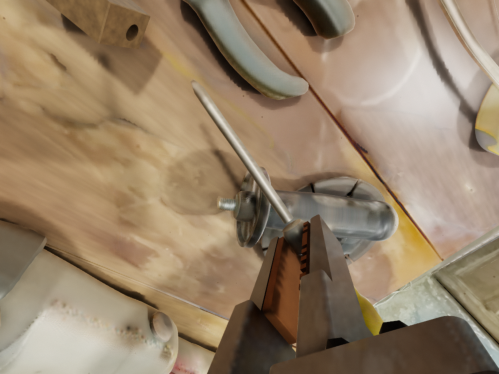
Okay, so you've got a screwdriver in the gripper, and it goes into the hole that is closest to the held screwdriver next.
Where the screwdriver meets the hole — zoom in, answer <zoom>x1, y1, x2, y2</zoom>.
<zoom>100, 0, 300, 200</zoom>
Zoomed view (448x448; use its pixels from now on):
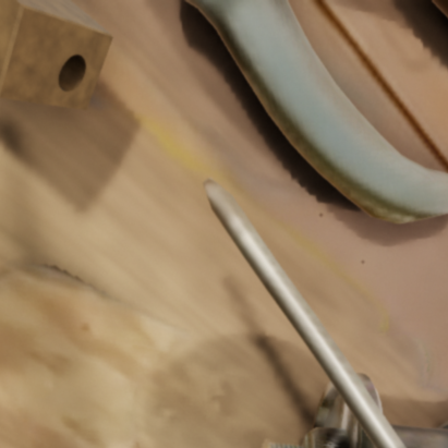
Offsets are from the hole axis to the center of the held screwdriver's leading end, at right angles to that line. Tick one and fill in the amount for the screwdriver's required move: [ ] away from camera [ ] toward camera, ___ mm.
Away from camera, 2 mm
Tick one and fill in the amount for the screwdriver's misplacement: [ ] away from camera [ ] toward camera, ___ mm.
Toward camera, 2 mm
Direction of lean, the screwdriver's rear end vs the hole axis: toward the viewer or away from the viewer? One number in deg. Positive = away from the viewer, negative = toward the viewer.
-4
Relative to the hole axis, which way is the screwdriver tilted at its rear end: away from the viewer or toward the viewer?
Toward
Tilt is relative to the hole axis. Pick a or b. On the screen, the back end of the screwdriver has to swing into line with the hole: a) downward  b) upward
b
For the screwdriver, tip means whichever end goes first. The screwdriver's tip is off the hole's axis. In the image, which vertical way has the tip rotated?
Up
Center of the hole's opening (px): (72,73)
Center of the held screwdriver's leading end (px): (206,180)
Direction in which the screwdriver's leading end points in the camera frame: [-0.56, -0.83, 0.00]
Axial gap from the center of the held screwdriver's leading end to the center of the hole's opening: 33 mm
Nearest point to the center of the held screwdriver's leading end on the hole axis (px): (208,185)
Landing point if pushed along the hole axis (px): (67,65)
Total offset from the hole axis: 2 mm
